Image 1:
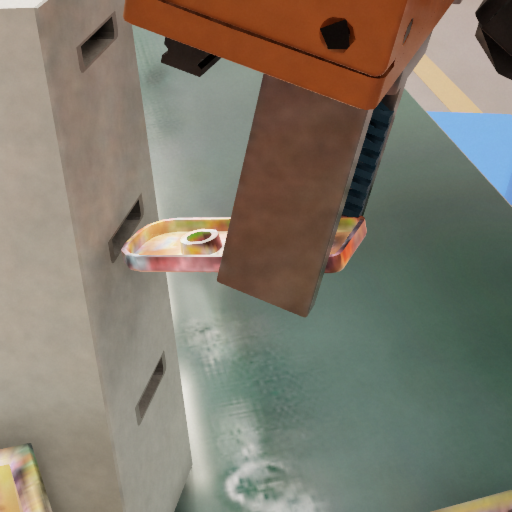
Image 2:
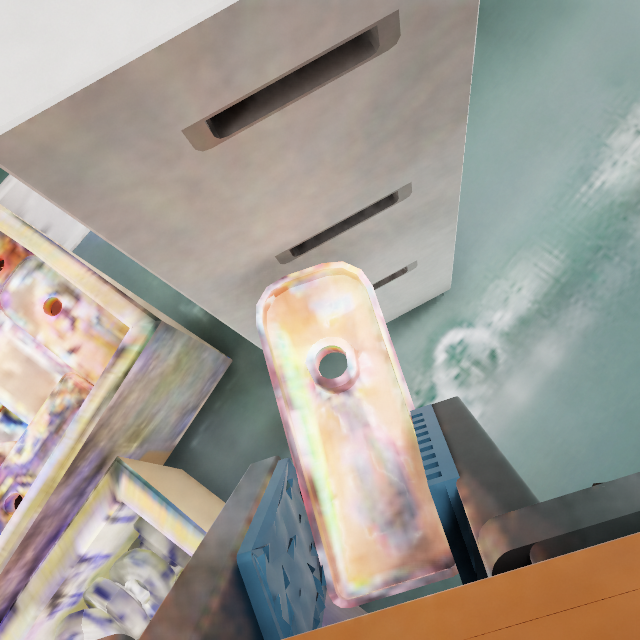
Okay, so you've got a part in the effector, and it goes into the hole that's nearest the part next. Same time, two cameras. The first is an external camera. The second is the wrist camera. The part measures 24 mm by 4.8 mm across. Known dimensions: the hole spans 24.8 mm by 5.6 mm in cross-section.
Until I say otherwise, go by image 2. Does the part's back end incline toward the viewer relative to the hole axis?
Yes
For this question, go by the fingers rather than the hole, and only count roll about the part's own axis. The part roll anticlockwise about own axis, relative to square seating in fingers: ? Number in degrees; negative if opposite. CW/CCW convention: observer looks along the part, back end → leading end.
-3
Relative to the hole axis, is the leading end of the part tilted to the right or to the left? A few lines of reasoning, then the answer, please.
Leading end at (305, 274)
50 mm back along its center line: (381, 521)
If it were straight, that would be at (426, 502)
The difference has a component of 46.2 px to the left
At about 5.55 px/mm, that's 46.2 / 5.55 = 8.3 mm
Its back end leans asin(8.3 / 50) = 10° that way, so its leading end points to the right
So: Right
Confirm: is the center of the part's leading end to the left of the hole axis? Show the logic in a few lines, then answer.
Leading end at (305, 274), hole at (344, 225)
Gap along the axis ≈ 5.6 mm
Pushed straight in, it lands at (293, 251)
Its miss has a component of 57.8 px to the left
Scale that way ≈ 4.9 px/mm
Offset = 57.8 / 4.9 = 11.8 mm
So: Yes
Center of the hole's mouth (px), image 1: (127, 228)
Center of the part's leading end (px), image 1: (133, 245)
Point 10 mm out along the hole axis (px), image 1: (161, 228)
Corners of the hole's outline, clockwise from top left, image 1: (138, 199), (141, 217), (114, 258), (111, 239)
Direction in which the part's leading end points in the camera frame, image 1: [-0.91, 0.00, 0.41]
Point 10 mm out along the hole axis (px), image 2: (367, 266)
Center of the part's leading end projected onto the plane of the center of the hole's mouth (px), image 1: (113, 244)
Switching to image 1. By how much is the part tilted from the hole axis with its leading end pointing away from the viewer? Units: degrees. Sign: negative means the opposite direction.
12
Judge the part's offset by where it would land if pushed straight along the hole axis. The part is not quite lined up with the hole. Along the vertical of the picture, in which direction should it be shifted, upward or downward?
Upward
